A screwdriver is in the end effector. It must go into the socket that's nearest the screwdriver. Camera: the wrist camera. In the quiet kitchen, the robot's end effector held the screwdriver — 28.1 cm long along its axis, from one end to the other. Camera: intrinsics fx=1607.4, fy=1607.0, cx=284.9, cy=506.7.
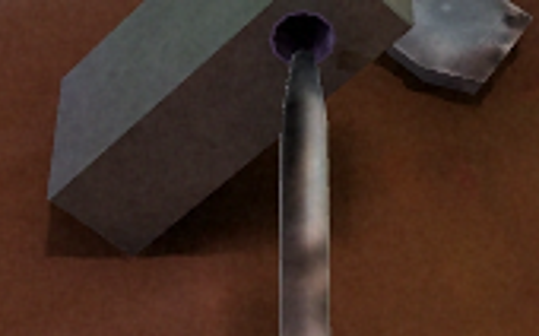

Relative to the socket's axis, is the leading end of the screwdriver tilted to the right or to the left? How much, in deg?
0°

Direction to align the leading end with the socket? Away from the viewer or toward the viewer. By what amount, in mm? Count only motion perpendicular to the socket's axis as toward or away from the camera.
Toward, 0.4 mm

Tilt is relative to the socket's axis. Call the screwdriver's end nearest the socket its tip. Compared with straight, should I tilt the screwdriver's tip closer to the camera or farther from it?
Farther from the camera.

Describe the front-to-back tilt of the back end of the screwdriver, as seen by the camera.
Leaning away from the camera

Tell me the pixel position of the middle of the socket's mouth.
[302, 39]

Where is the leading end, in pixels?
[303, 58]

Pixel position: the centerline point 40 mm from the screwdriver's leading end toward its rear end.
[311, 284]

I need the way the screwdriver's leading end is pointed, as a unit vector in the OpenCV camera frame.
[-0.02, -0.84, 0.55]

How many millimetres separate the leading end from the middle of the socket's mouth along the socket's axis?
3.7 mm

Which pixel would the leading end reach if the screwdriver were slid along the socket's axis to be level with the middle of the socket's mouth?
[303, 41]

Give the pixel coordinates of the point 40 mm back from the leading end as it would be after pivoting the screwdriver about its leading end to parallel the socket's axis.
[308, 263]
